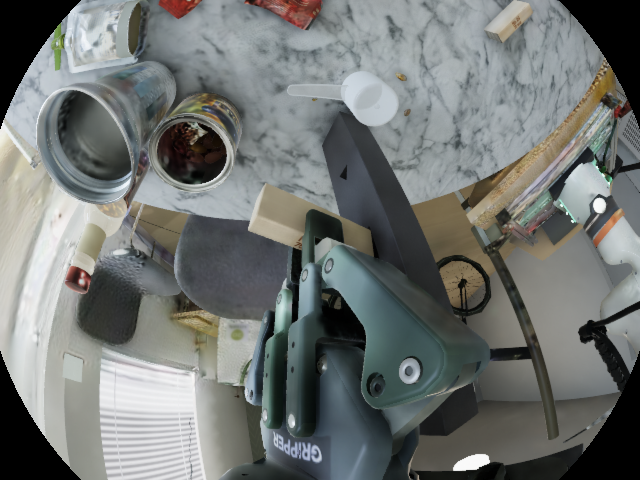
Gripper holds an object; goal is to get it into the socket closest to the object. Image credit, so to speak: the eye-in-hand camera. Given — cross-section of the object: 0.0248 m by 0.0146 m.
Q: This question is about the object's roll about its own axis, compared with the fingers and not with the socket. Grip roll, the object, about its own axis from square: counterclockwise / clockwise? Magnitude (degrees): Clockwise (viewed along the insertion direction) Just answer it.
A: Clockwise, 4 deg

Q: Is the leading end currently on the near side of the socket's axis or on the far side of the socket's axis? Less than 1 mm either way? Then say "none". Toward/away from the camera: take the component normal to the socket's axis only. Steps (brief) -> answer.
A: Leading end at (365, 250), socket at (367, 250)
Gap along the axis ≈ 4.4 mm
Pushed straight in, it lands at (371, 251)
Its miss has a component of 3.7 px to the near side
Scale that way ≈ 0.85 px/mm
Offset = 3.7 / 0.85 = 4.4 mm
Answer: Near side

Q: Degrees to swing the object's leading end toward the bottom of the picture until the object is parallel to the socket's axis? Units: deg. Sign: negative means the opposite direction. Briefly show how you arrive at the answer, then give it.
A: Leading end at (365, 250)
50 mm back along its center line: (297, 222)
If it were straight, that would be at (291, 242)
The difference has a component of 20.3 px toward the top of the picture
At about 1.78 px/mm, that's 20.3 / 1.78 = 11.4 mm
Its tail end leans asin(11.4 / 50) = 13° that way, so its leading end points toward the bottom of the picture
Answer: -13
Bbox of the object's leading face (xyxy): [357, 230, 375, 271]
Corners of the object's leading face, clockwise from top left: (357, 241), (371, 230), (375, 261), (360, 271)
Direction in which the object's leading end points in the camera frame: [0.85, 0.34, 0.40]
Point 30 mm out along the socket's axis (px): (327, 245)
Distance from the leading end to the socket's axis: 4.4 mm
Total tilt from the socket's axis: 13 deg
